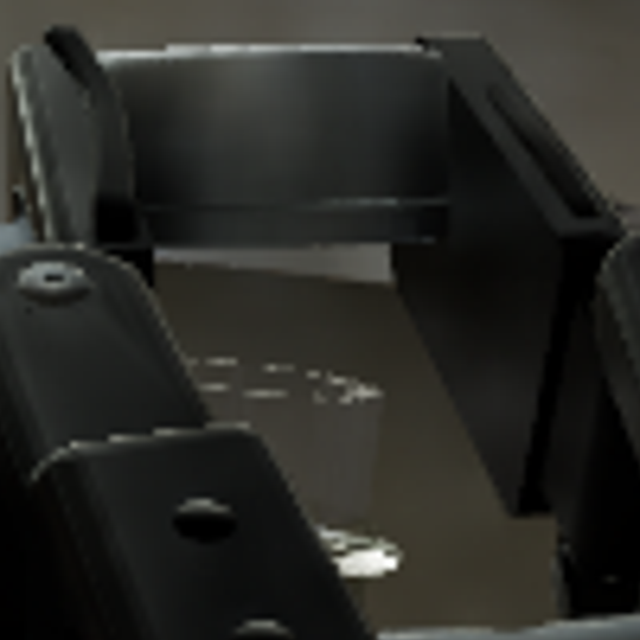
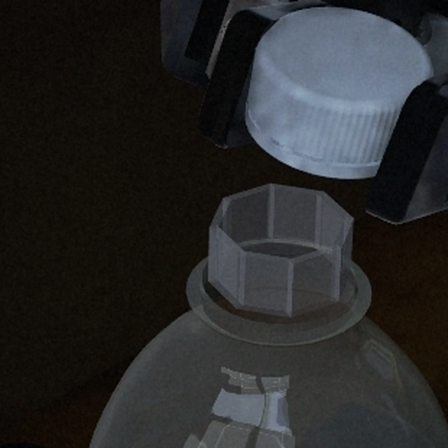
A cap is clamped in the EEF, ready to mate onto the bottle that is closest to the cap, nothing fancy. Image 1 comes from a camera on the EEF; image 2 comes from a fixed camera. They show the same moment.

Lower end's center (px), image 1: [266, 236]
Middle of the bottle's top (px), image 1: [245, 376]
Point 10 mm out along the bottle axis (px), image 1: [260, 257]
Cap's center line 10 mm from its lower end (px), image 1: [265, 106]
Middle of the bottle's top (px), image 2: [281, 222]
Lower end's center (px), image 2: [332, 125]
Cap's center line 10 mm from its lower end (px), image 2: [342, 74]
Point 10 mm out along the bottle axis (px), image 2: [283, 169]
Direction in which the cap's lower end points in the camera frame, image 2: [-0.14, 0.76, 0.64]
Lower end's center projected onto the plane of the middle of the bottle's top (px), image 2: [329, 190]
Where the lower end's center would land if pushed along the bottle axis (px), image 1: [247, 394]
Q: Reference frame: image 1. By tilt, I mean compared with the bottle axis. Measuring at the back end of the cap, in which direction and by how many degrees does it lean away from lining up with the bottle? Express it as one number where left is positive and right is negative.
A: +8°
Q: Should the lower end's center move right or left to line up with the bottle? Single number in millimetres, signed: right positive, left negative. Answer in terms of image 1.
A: -0.3
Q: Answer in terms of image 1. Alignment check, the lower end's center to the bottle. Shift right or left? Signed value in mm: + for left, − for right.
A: 0.3
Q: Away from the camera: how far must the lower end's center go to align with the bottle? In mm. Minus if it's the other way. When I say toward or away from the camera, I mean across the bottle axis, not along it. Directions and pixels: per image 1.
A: 12.6
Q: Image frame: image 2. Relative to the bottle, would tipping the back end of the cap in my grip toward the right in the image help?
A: No
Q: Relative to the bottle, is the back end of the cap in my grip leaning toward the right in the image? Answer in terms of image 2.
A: Yes
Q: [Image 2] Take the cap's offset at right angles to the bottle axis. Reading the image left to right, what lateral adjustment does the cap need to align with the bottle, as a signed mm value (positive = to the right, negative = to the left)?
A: -7.5 mm
